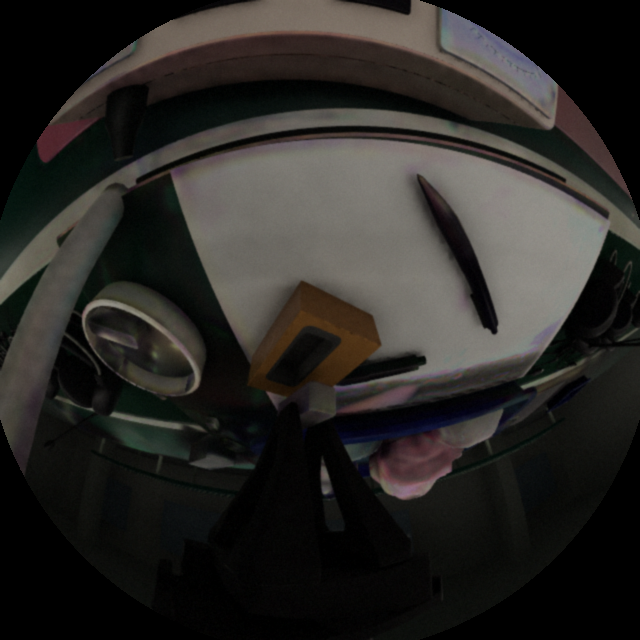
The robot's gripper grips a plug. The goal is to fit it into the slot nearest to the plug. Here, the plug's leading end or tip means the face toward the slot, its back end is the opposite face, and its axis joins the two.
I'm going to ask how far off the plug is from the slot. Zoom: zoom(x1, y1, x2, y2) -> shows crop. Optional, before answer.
zoom(200, 310, 370, 480)
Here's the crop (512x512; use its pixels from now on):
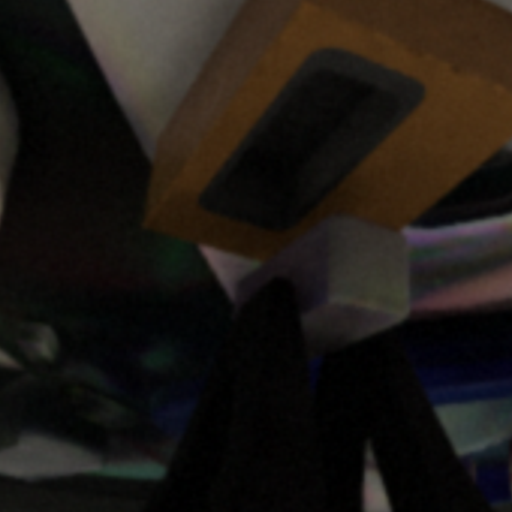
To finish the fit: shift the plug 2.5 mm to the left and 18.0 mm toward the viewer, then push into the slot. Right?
No. Tilt the plug's back end 3 degrees to the right and 5 degrees toward the viewer, pivoting on its leading end. Then make that move, and push it straight in.
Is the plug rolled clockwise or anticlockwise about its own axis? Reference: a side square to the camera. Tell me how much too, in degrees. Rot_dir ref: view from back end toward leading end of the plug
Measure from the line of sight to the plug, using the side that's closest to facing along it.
clockwise, 28 degrees
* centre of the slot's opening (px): (300, 154)
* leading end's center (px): (315, 254)
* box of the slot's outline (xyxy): [208, 63, 410, 222]
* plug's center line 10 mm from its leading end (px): (312, 308)
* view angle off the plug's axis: 66 degrees
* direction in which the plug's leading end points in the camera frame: [0.02, -0.74, 0.67]
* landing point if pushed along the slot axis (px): (314, 214)
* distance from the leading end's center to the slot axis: 18.2 mm
